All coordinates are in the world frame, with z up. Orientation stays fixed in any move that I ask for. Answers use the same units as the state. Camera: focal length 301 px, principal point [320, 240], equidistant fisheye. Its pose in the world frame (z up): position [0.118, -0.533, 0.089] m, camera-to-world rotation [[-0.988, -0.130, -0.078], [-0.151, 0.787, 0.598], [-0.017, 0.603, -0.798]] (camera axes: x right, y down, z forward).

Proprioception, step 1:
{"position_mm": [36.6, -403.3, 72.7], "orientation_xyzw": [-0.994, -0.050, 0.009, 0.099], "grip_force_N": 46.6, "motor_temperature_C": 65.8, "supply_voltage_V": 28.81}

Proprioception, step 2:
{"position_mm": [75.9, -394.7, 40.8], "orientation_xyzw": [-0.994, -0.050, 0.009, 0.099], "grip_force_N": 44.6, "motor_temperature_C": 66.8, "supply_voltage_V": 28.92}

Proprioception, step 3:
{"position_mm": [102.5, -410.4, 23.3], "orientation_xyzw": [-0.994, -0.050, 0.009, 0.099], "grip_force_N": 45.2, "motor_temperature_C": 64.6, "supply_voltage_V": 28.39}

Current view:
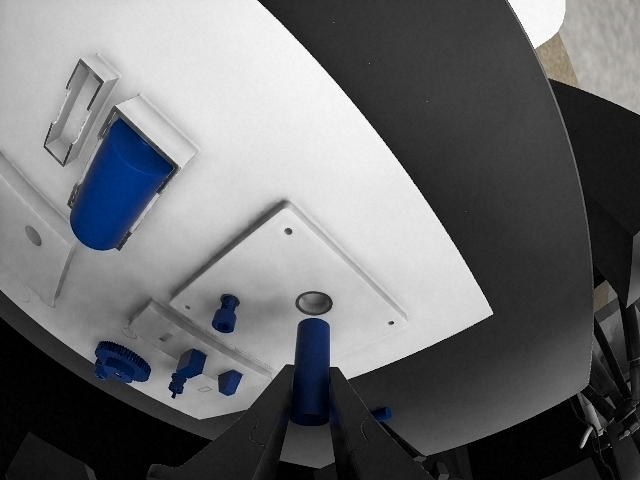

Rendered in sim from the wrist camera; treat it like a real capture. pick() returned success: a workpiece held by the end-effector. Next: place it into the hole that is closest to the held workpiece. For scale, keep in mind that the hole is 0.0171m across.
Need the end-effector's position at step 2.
[75.9, -394.7, 40.8]
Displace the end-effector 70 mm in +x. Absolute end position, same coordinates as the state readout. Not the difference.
[172.5, -410.4, 23.3]
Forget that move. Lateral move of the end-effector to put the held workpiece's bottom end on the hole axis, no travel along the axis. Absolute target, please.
[102.0, -403.0, 23.3]
